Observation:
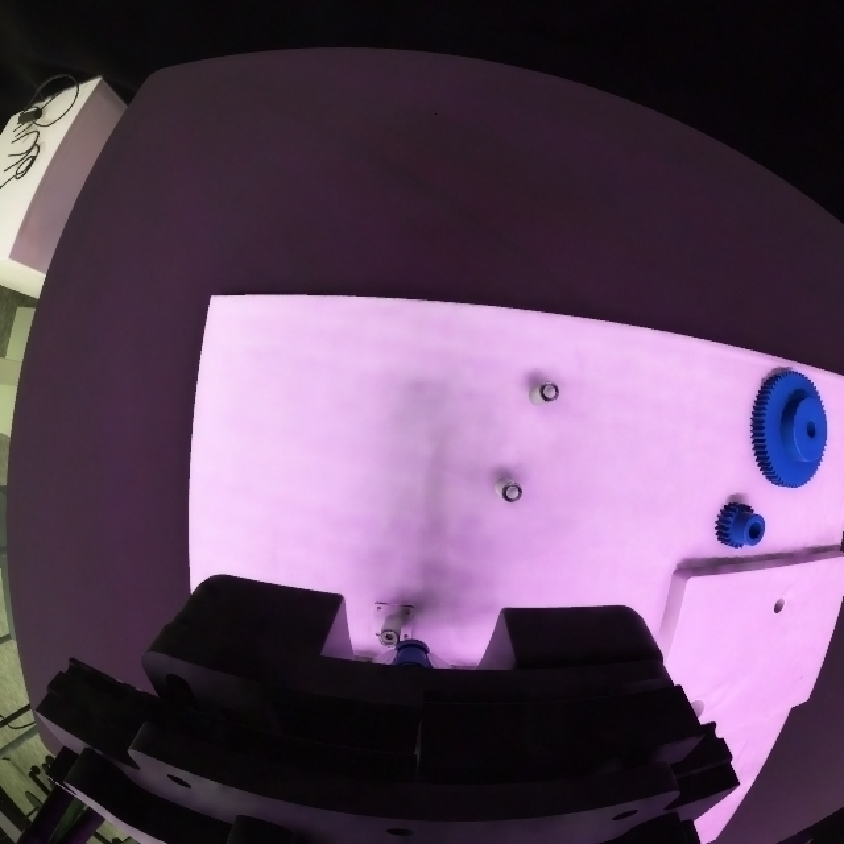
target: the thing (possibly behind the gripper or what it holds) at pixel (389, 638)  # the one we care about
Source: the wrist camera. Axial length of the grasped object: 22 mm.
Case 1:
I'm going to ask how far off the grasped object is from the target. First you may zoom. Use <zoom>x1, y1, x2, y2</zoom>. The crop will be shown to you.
<zoom>330, 580, 470, 720</zoom>
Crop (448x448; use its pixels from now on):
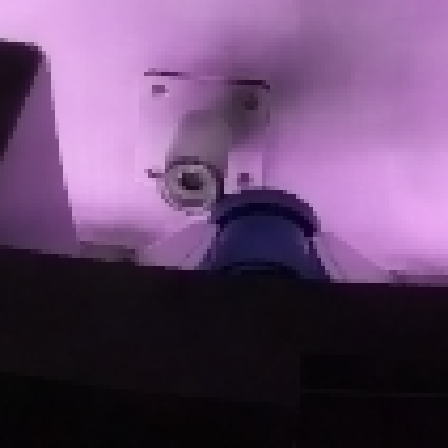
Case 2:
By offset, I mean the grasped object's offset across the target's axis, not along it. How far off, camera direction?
2.8 mm too far from the camera.
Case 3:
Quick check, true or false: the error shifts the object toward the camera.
False
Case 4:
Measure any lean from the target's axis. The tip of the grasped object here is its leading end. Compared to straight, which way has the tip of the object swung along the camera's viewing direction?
Toward the camera
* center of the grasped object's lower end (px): (264, 229)
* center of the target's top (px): (190, 187)
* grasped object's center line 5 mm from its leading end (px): (262, 253)
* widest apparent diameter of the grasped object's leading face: 115 px
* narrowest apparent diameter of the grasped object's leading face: 86 px
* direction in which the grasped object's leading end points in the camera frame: [0.02, -0.10, 1.00]
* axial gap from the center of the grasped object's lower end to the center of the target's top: 3.0 mm
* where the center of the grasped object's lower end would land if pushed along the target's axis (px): (265, 218)
